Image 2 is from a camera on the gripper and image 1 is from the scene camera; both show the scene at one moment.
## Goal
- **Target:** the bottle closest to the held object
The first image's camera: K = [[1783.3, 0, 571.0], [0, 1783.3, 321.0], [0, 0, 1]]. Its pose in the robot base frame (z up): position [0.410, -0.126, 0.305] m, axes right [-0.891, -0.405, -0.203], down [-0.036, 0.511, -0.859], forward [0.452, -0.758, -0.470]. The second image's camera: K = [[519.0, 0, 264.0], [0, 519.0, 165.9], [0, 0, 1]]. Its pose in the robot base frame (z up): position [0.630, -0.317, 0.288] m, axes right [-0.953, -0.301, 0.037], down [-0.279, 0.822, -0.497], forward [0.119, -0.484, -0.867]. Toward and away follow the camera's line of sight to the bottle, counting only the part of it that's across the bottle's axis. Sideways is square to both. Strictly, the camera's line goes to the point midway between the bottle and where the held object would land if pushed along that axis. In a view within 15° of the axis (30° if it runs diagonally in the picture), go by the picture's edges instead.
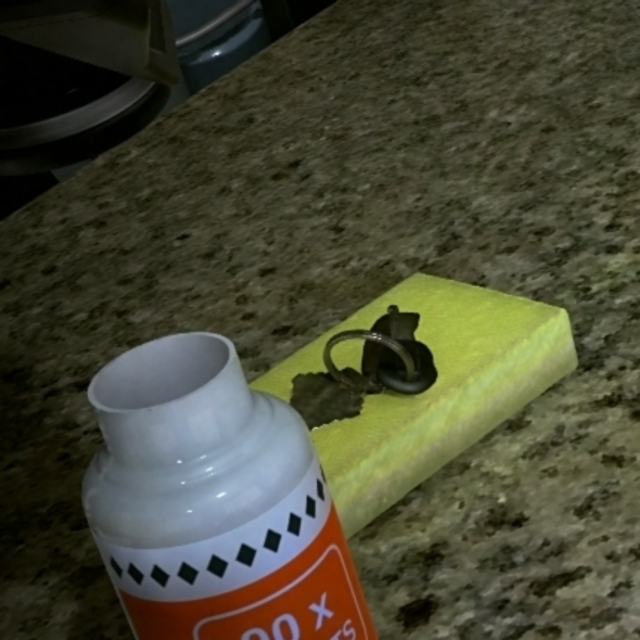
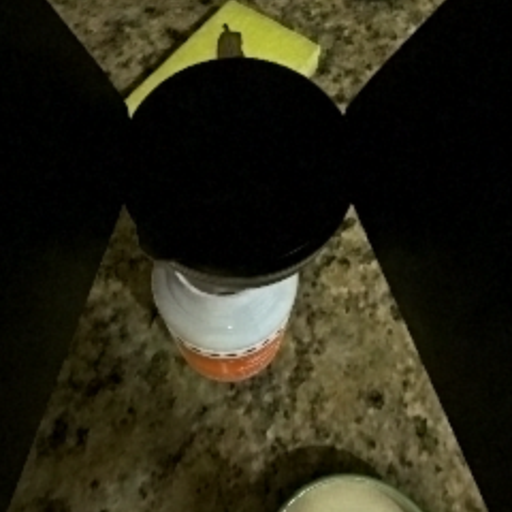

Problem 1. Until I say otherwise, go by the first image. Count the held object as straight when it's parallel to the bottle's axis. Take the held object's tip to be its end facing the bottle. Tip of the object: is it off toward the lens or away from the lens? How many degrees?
Away from the lens, 6°
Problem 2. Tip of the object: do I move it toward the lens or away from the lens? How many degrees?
Toward the lens, 6°
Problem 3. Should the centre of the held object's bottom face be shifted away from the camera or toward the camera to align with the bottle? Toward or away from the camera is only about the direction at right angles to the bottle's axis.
away
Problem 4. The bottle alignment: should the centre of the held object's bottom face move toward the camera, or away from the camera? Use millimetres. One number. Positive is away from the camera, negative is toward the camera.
11.7
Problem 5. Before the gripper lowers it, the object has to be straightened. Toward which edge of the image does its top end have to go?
Right
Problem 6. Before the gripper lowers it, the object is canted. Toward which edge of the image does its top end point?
Left
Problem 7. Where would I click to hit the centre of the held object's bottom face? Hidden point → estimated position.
x=68, y=119
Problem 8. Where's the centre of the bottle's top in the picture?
x=161, y=371
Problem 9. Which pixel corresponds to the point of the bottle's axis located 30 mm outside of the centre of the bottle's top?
x=115, y=244
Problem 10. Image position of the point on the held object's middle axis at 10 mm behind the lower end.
x=48, y=72
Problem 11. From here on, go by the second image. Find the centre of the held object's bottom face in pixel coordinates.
x=238, y=184
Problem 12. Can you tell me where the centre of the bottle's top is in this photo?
x=223, y=248
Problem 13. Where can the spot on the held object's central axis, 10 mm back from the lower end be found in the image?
x=239, y=162
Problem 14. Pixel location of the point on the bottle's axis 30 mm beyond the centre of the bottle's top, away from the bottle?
x=219, y=205
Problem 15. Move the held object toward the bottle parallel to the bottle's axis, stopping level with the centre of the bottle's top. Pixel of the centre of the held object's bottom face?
x=240, y=281
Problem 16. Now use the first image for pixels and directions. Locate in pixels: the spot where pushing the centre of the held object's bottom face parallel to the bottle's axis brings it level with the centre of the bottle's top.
x=170, y=394
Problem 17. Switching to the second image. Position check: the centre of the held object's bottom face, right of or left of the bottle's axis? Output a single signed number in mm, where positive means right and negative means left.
4.5
